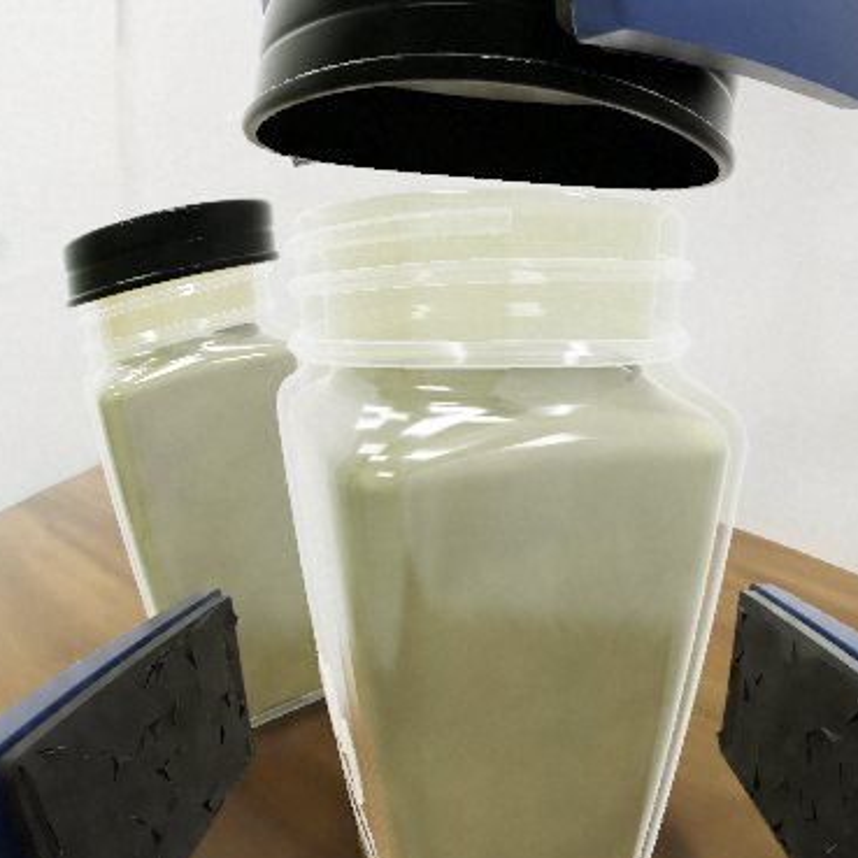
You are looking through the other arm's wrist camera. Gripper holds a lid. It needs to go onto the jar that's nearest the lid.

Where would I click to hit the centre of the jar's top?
(489, 201)

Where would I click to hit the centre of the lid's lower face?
(488, 145)

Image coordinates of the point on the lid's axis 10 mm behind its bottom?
(500, 50)

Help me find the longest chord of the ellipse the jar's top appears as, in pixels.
391 px

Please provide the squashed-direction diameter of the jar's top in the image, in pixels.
33 px

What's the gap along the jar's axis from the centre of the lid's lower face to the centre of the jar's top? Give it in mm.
5.2 mm

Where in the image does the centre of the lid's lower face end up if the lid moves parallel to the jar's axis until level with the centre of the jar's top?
(488, 198)

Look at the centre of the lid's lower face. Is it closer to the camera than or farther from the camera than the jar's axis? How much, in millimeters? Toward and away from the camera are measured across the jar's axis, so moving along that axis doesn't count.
Can't tell exactly from this view: probably between 16.0 mm closer and 1.0 mm closer. A closer look or another angle would help.

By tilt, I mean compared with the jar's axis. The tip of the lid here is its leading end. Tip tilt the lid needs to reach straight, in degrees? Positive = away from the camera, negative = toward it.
+4°

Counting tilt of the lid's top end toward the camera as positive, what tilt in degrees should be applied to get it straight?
4°

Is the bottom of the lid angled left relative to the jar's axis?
yes

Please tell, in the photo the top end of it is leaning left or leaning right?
right
